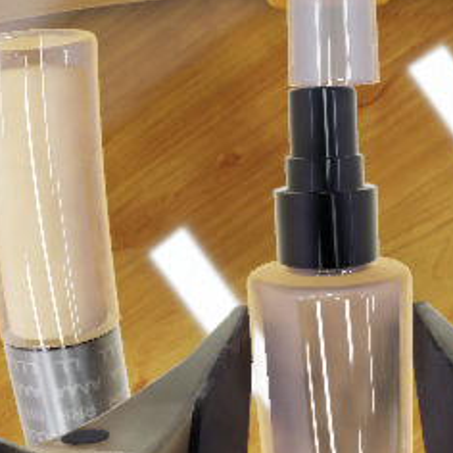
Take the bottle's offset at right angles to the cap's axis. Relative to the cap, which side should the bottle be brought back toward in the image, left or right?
Right
